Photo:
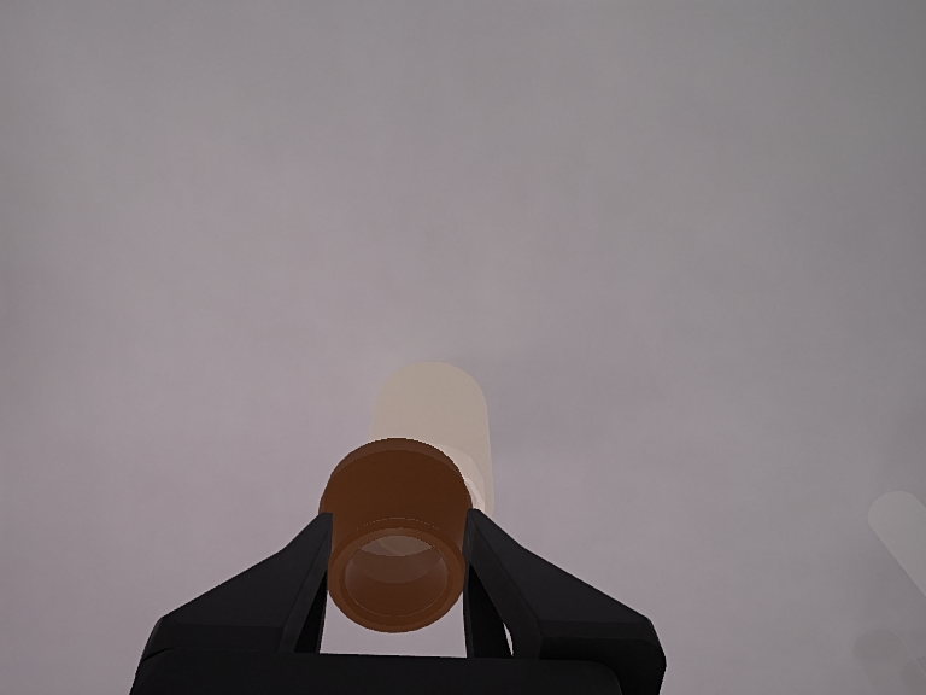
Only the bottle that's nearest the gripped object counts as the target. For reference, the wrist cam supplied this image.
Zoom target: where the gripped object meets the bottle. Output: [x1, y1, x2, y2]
[270, 280, 620, 630]
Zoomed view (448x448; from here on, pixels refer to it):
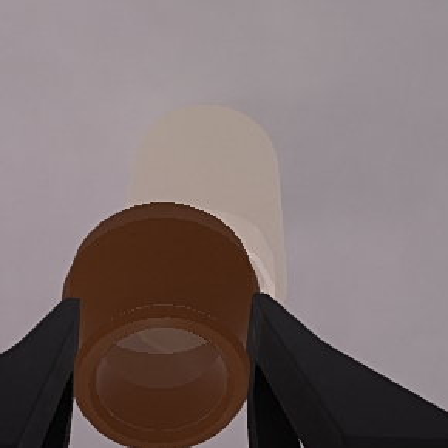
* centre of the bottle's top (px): (198, 299)
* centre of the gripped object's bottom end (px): (161, 280)
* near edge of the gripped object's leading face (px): (167, 202)
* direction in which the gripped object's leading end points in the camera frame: [-0.08, -0.41, 0.91]
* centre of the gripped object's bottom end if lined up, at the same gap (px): (197, 327)
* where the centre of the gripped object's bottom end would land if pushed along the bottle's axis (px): (164, 253)
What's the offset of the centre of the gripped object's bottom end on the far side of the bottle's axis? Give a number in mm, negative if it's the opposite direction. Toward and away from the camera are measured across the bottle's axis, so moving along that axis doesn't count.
-11
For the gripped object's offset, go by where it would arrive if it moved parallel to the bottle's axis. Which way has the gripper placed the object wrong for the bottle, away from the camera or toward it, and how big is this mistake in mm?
Toward the camera, 11 mm.
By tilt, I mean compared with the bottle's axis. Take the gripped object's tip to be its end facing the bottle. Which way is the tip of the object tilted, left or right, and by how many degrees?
Left, 3.8 degrees
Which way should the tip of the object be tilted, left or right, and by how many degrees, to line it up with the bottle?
Right, 3.8 degrees
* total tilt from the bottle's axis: 3.8°
